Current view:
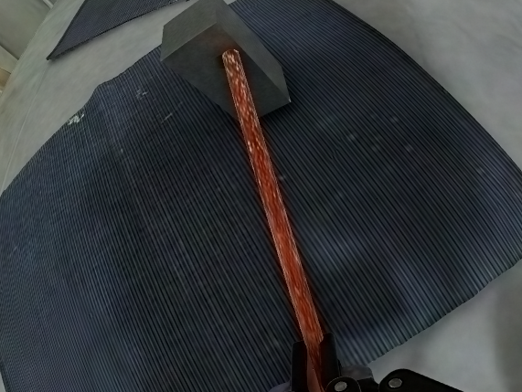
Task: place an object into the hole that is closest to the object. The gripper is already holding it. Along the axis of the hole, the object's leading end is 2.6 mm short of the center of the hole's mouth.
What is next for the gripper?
Swing the object's tail end 6° left and 13° toward the camera, pivoting on its leading end. Move the object 0.0041 m left and 0.0065 m away from the camera. Then guide it straight in.
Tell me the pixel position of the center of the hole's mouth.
x=223, y=61
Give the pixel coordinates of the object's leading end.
x=230, y=54
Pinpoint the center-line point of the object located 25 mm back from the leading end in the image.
x=240, y=89
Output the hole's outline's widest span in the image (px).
20
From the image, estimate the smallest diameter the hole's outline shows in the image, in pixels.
14
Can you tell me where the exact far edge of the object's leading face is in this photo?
x=230, y=59
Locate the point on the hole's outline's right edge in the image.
x=232, y=60
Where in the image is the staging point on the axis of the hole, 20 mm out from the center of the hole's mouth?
x=225, y=84
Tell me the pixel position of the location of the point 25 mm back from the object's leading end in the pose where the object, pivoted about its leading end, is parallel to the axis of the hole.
x=234, y=83
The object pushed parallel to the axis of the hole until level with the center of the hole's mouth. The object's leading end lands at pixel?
x=229, y=51
